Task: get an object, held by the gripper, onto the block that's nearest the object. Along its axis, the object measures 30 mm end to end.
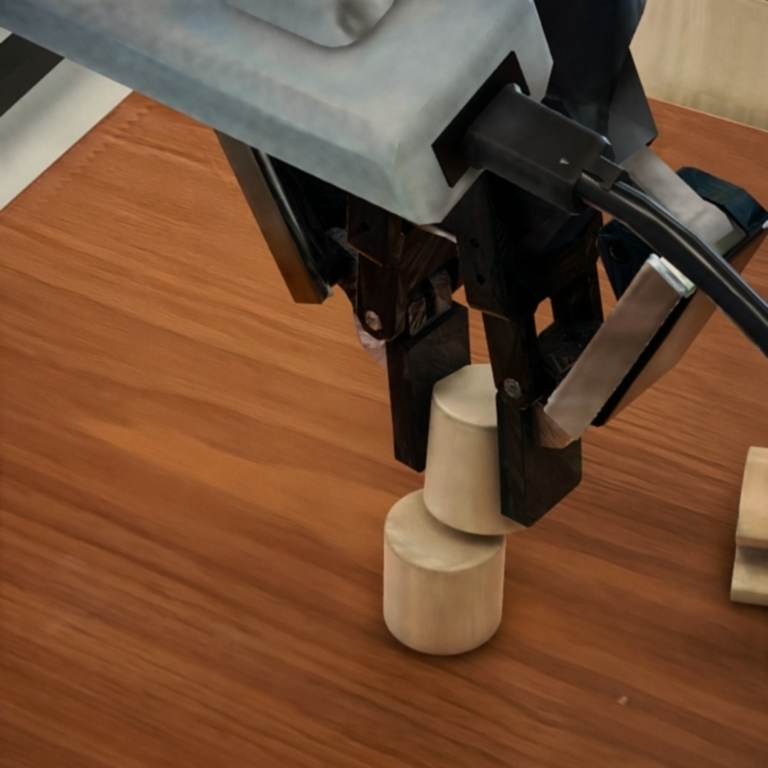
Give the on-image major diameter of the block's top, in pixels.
122

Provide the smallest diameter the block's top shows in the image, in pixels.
85

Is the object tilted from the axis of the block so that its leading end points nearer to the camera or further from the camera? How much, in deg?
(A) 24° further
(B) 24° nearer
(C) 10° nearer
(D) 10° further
C

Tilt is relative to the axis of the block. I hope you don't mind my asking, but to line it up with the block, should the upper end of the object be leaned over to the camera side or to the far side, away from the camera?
Camera side

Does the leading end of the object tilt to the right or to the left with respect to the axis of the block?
Left

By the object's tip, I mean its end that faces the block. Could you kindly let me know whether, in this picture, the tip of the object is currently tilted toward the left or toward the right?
The tip is tilted toward the left.

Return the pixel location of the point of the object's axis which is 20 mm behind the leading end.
[491, 430]

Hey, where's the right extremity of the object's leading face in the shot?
[545, 506]

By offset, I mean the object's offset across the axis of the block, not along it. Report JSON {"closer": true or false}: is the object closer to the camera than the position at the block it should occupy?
{"closer": false}

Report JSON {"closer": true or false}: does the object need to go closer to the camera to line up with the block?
{"closer": true}

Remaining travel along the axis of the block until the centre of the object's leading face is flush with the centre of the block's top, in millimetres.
2.9 mm

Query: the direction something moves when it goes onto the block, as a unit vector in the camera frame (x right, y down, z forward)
[0.01, 0.76, 0.66]

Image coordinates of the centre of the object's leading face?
[484, 502]

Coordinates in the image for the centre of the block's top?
[445, 526]
